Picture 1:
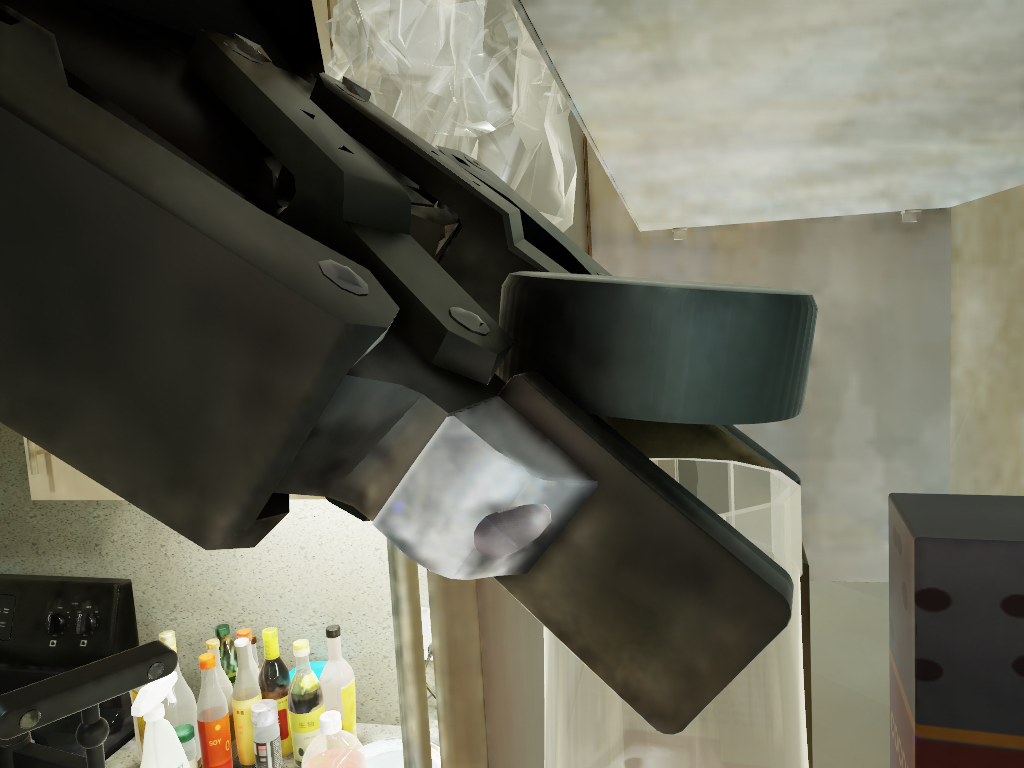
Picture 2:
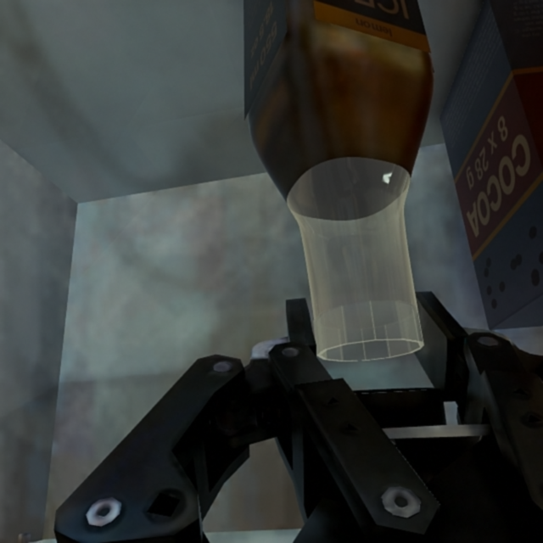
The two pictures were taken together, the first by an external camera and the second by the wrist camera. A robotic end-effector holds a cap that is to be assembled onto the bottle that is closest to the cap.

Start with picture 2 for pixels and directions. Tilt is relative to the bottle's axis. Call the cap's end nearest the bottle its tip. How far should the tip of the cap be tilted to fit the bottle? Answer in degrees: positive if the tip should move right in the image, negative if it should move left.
-2°

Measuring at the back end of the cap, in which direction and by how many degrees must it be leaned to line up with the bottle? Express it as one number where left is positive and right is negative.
-2°

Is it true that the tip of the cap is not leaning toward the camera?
No

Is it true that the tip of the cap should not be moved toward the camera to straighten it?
Yes

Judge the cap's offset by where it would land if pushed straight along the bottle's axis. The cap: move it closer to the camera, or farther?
Farther
